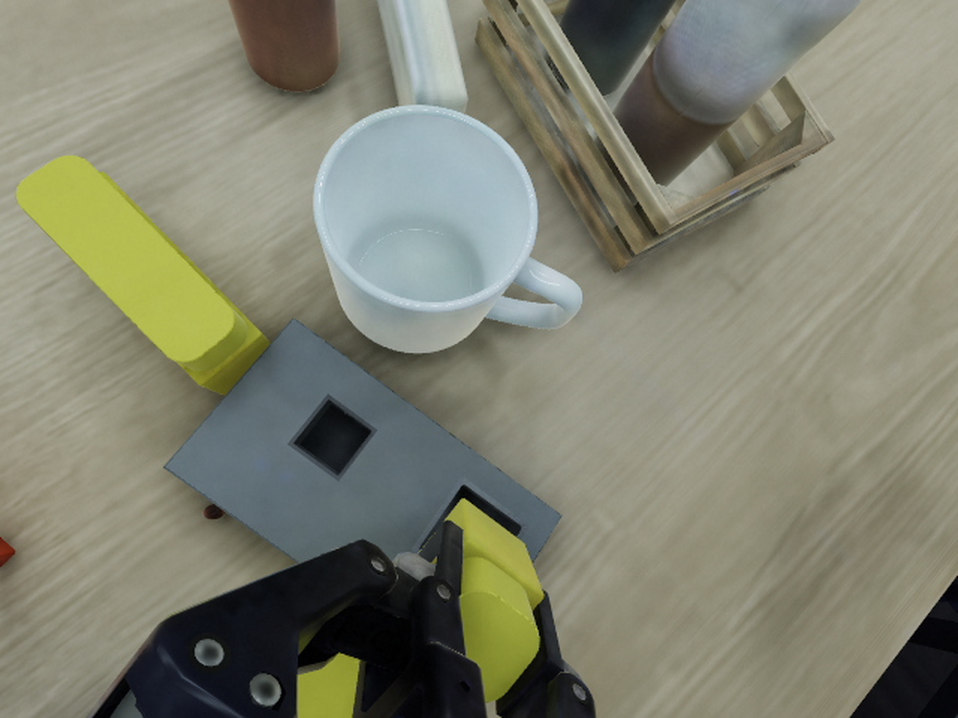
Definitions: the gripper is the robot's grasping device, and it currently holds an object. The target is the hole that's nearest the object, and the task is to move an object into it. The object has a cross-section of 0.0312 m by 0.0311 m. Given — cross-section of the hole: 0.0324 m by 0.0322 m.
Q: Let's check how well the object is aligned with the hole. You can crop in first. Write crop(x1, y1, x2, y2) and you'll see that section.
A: crop(360, 470, 590, 700)
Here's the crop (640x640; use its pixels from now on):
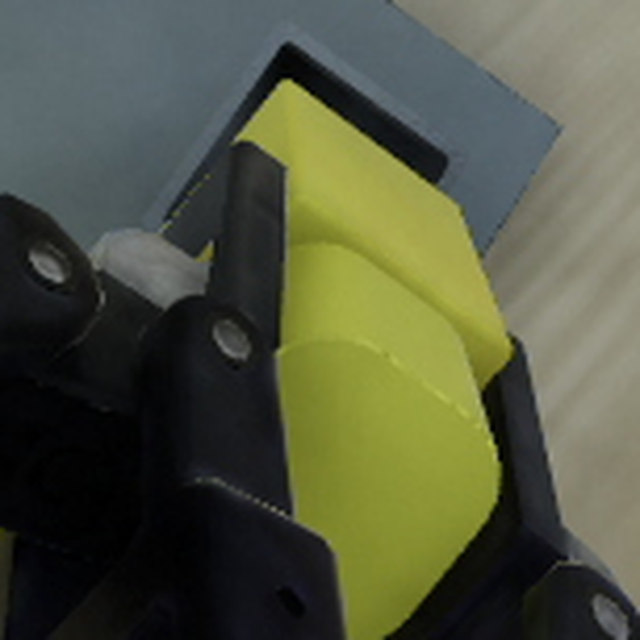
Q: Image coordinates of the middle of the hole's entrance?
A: (309, 189)
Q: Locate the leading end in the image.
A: (303, 231)
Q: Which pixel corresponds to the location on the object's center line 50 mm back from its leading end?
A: (331, 443)
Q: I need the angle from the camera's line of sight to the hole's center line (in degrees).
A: 13°
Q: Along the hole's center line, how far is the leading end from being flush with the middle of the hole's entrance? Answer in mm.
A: Hard to tell from nearly end-on: about 12 to 36 mm. A side view would help.
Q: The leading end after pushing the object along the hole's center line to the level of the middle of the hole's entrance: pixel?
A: (278, 205)
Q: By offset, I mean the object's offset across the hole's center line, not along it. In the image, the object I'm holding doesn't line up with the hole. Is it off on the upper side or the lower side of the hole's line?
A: lower
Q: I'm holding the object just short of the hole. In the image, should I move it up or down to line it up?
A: up
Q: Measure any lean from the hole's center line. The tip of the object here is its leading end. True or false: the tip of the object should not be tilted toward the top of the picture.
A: True
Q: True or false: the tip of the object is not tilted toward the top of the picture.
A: False
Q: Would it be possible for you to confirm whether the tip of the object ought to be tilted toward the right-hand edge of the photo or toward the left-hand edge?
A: It ought to be tilted toward the left-hand edge.
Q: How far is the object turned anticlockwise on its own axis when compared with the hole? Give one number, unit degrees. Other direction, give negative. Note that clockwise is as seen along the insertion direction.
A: -1
